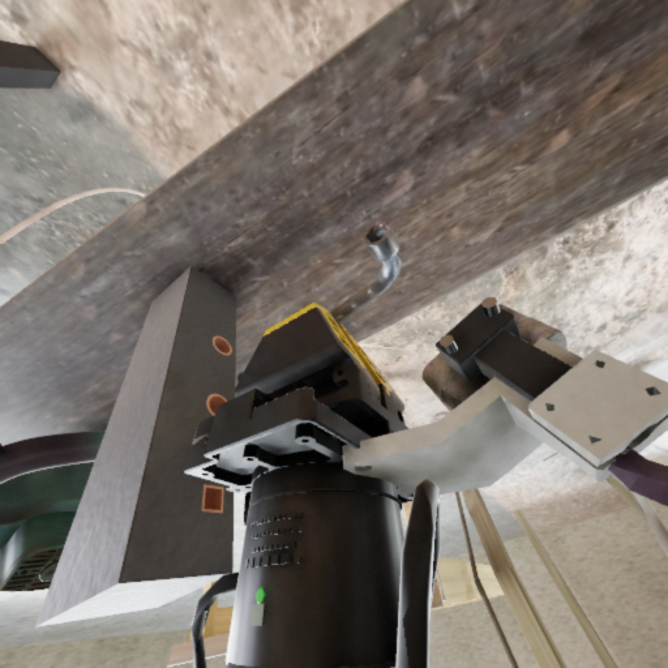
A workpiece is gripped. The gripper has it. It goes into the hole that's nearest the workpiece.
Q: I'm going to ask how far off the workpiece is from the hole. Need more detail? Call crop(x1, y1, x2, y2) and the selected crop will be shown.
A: crop(160, 310, 300, 450)
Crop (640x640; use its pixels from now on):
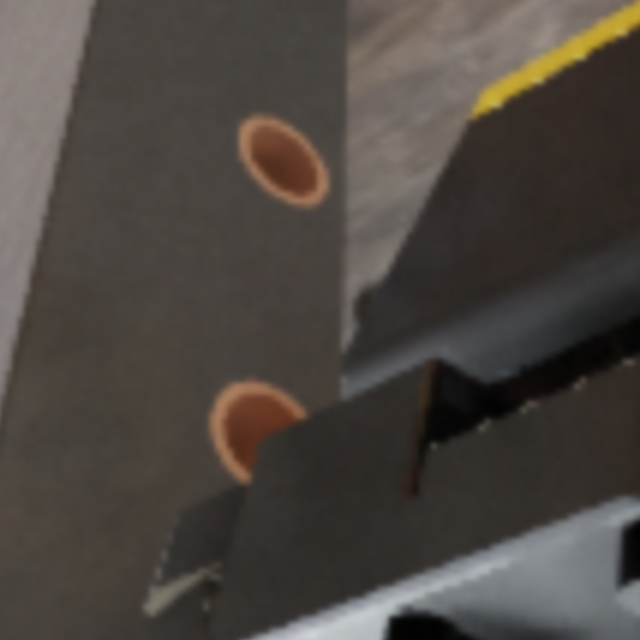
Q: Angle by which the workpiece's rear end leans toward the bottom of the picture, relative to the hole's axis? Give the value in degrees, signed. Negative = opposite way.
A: -1
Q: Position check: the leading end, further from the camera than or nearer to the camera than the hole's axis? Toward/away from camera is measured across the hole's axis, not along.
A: further
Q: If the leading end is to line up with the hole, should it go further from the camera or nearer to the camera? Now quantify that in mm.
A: nearer, 5.2 mm
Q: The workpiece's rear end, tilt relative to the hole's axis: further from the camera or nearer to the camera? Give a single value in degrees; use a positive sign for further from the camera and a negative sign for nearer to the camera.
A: 1
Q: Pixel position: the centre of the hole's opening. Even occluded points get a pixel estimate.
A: (267, 438)
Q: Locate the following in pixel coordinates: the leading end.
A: (386, 328)
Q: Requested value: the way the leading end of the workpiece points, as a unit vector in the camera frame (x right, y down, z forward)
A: [-0.78, 0.56, 0.26]
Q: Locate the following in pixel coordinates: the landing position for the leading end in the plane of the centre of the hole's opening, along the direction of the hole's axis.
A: (275, 406)
